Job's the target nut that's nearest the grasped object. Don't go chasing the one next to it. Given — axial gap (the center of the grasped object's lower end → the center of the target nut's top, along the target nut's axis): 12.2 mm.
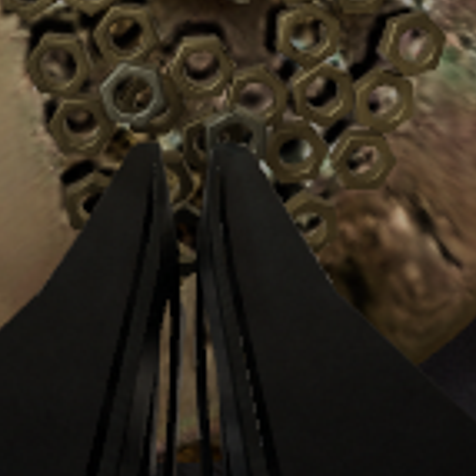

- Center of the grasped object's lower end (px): [183, 235]
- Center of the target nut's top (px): [161, 185]
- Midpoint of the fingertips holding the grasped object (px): [182, 189]
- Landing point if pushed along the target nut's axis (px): [184, 201]
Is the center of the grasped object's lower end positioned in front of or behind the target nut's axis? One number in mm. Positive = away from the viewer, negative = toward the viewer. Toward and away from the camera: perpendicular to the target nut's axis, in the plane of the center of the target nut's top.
2.1
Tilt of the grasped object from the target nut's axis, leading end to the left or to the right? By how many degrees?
Unclear from this view: somewhere between 4° left and 24° right. A closer look or another angle would help.
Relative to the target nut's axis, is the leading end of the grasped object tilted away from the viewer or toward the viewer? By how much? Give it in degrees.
Hard to tell from this view: somewhere between 18° toward and 13° away. I'd look again from closer, or from another side.
